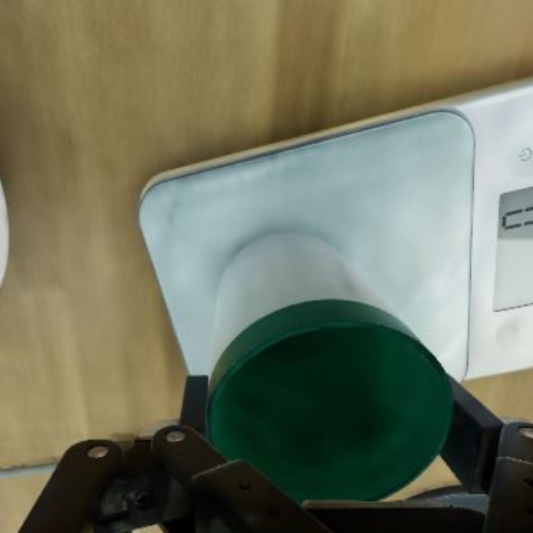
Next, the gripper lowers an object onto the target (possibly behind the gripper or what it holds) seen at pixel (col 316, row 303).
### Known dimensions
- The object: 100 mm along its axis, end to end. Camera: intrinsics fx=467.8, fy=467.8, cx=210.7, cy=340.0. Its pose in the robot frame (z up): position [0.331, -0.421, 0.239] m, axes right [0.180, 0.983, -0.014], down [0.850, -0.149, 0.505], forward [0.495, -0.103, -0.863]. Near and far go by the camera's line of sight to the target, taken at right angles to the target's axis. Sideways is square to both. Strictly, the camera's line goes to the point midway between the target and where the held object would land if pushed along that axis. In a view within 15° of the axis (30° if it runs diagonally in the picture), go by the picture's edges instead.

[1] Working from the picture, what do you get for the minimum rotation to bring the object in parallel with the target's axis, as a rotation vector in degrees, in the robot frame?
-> [1, 1, 0]

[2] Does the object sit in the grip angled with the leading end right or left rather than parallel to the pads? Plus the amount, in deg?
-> 1° left

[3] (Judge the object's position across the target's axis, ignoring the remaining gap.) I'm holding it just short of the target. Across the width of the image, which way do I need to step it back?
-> To the right.

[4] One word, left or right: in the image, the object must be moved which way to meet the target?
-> right

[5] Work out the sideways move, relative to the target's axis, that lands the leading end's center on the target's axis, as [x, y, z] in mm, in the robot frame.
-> [8.8, 16.0, 0.0]

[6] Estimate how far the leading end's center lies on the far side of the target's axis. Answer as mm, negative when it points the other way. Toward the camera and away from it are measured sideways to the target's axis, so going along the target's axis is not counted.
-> -12.0

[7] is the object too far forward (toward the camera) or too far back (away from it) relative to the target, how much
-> too far forward, 12.0 mm

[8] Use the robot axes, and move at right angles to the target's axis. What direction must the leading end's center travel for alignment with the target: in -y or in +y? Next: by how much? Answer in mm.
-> 16.0 mm +y

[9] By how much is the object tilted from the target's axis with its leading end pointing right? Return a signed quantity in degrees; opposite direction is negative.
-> -1
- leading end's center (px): (284, 295)
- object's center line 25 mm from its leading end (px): (291, 319)
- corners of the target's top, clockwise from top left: (125, 189), (478, 98), (468, 393), (208, 439)
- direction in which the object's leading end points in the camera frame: [0.00, -0.49, 0.87]
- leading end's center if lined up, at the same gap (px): (318, 306)
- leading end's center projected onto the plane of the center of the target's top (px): (283, 292)
